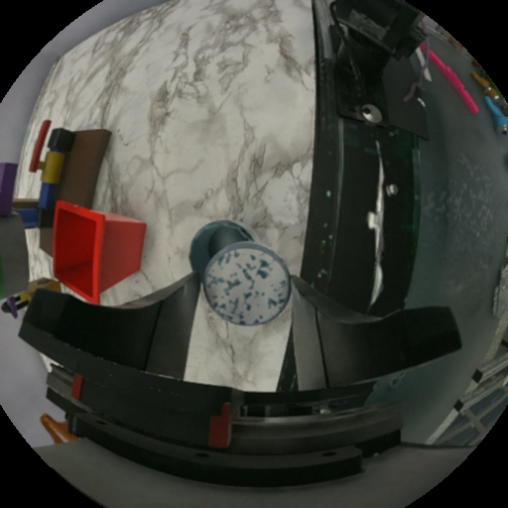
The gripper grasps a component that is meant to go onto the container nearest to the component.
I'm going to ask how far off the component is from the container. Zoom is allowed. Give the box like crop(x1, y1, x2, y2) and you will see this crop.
crop(110, 170, 350, 410)
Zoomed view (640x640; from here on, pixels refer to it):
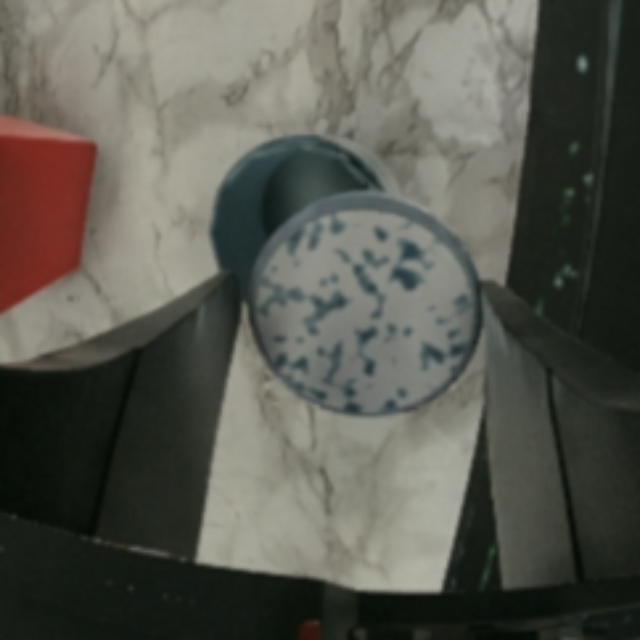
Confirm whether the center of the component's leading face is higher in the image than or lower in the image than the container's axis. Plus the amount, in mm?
16.8 mm lower
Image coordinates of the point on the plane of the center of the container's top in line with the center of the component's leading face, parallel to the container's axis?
(371, 290)
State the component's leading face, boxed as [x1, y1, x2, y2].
[255, 191, 479, 403]
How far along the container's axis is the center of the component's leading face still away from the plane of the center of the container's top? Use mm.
Can't tell exactly at this size: probably 9 to 27 mm. A closer look would help.
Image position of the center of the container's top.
(294, 236)
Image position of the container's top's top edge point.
(292, 142)
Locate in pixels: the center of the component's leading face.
(366, 304)
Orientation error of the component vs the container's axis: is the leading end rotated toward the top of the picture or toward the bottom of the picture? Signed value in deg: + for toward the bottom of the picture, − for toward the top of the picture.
-2
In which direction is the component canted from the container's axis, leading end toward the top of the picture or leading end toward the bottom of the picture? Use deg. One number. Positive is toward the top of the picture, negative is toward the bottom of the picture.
2
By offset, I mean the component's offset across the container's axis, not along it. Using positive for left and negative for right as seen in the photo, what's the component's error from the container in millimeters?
-24.4 mm
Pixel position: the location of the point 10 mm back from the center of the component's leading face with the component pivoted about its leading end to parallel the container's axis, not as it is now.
(361, 315)
